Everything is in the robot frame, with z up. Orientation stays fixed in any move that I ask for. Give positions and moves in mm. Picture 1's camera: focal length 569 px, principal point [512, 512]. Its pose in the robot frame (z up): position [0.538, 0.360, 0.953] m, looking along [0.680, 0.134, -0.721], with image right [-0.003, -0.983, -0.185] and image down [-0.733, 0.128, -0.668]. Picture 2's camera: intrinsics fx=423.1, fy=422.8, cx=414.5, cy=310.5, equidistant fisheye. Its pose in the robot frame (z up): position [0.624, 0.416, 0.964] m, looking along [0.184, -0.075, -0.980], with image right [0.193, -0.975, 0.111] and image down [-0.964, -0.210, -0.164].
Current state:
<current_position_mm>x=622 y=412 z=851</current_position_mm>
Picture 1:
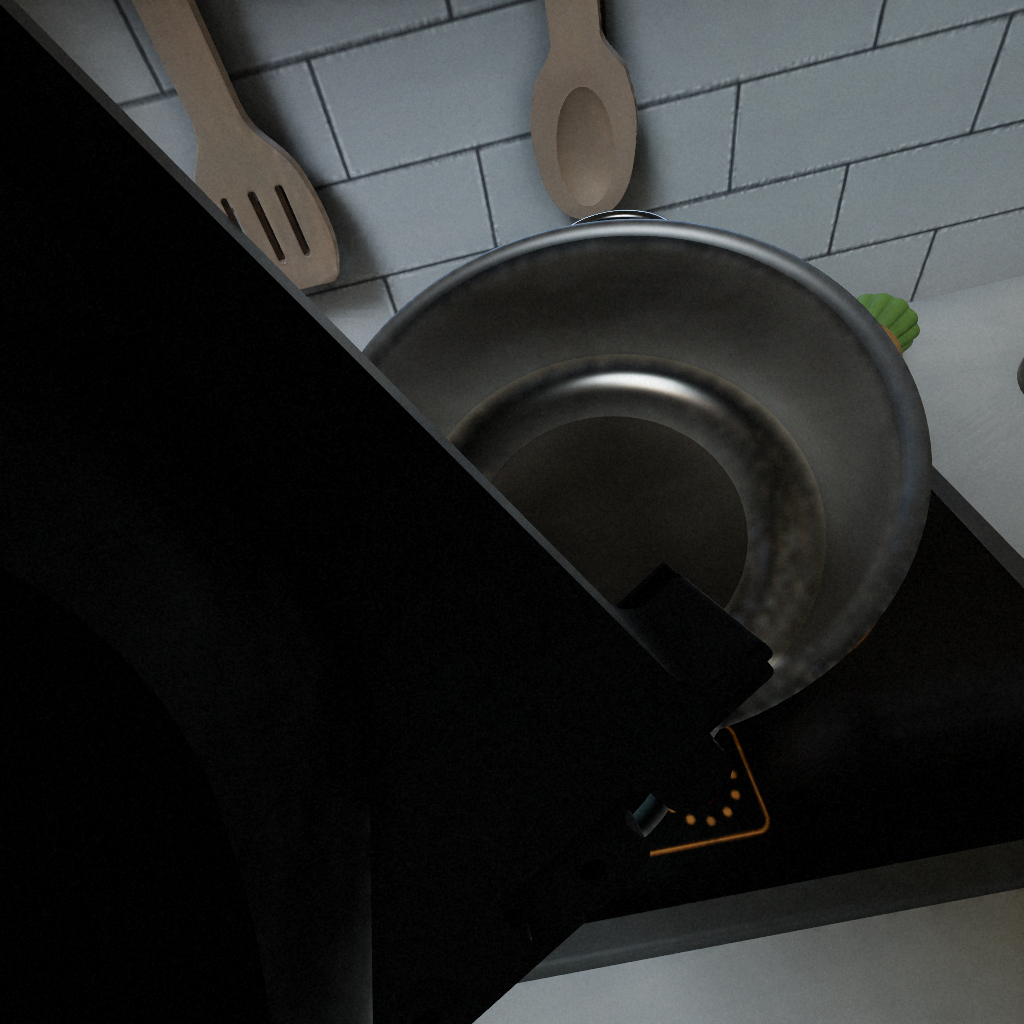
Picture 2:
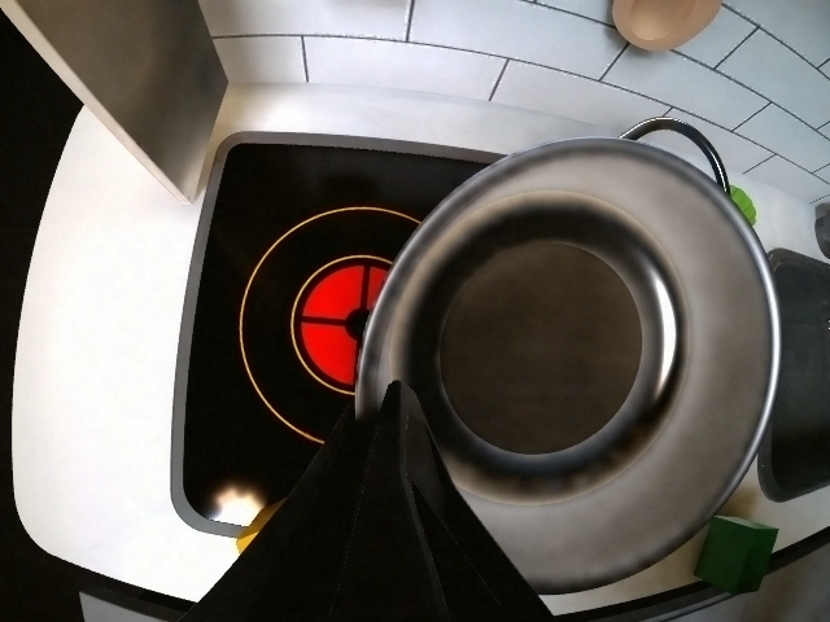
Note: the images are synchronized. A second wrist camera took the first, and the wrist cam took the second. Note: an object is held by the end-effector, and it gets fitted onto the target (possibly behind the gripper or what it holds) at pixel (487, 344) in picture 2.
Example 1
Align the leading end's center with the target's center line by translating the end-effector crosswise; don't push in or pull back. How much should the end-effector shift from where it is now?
x=5 y=11 z=0
